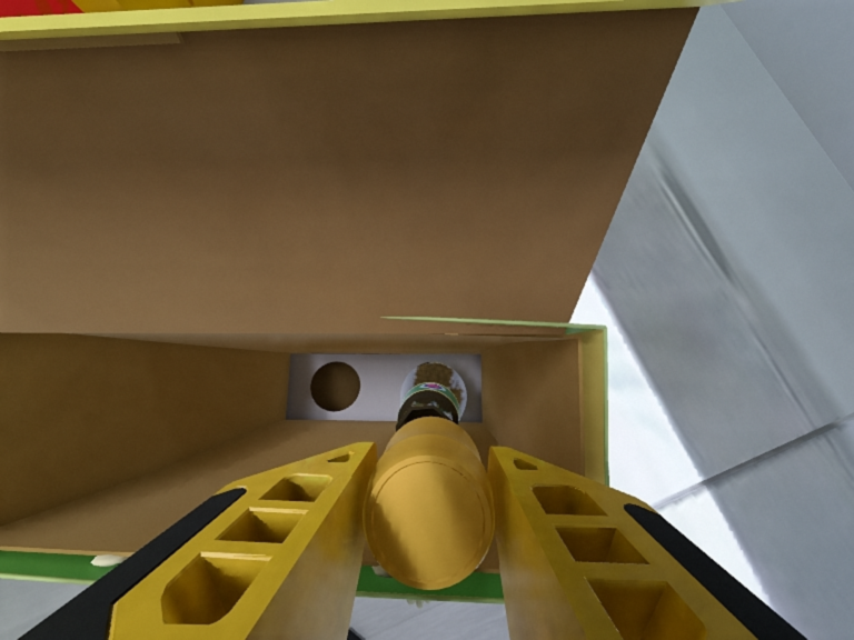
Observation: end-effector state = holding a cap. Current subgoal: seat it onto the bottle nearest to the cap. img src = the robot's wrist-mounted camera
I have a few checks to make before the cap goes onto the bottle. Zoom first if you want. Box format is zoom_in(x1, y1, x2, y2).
zoom_in(320, 380, 500, 560)
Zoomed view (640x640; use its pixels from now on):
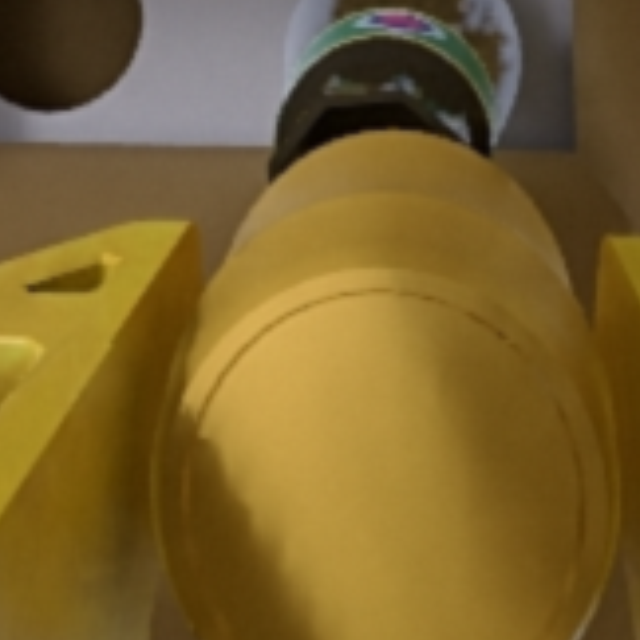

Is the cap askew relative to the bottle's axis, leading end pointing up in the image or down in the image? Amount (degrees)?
up, 1°

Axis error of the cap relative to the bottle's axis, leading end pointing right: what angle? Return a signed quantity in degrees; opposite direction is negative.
0

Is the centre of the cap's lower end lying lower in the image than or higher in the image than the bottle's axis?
lower

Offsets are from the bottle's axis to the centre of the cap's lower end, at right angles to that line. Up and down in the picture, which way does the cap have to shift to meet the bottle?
Up
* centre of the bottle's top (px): x=372, y=197
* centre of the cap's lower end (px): x=395, y=305
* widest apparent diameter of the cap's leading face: 361 px
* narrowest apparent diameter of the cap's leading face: 341 px
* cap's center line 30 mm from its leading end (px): x=384, y=470
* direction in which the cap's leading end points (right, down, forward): [0.04, 0.11, 0.99]
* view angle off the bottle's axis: 14°
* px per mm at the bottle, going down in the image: 8.1

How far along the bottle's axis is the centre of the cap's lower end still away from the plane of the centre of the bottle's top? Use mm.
Hard to tell from nearly end-on: about 24 to 39 mm. A look from the side would settle it.
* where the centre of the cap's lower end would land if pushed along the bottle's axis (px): x=403, y=217
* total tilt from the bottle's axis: 1°
